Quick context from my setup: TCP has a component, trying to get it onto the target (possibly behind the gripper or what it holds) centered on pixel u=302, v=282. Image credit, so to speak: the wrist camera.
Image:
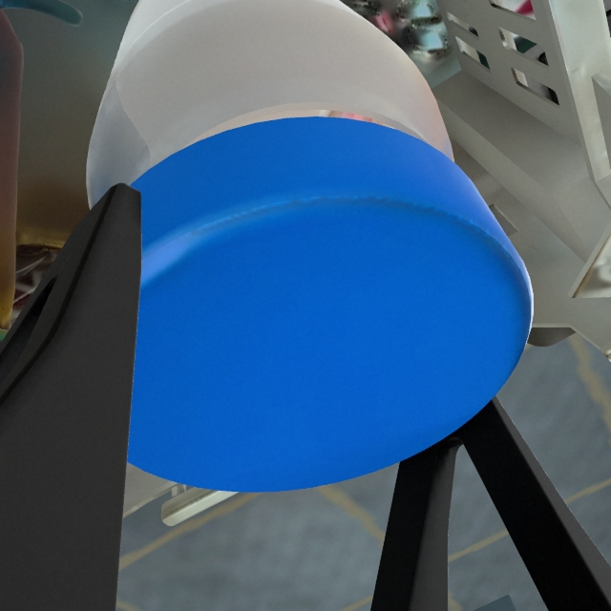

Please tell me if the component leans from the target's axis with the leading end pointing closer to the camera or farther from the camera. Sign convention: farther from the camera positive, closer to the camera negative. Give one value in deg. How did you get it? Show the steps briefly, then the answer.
If it were straight, the component would be seen about 37° from end-on
It's seen about 47° from end-on
Its tail end leans 47 - 37 = 10° farther from the camera, so its leading end points closer to the camera
So: -10
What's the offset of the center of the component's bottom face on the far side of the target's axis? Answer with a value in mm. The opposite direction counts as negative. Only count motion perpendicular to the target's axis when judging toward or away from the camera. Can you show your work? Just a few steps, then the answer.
Leading end at (294, 306), target at (302, 282)
Gap along the axis ≈ 8.2 mm
Pushed straight on, it lands at (288, 283)
Its miss has a component of 3.4 px closer to the camera
Scale that way ≈ 4.08 px/mm
Offset = 3.4 / 4.08 = 0.8 mm
So: -0.8
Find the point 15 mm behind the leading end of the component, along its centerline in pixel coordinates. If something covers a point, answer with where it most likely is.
(308, 368)
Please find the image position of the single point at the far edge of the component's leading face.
(330, 413)
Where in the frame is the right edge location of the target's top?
(474, 230)
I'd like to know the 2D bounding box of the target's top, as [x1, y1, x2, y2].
[116, 103, 471, 410]
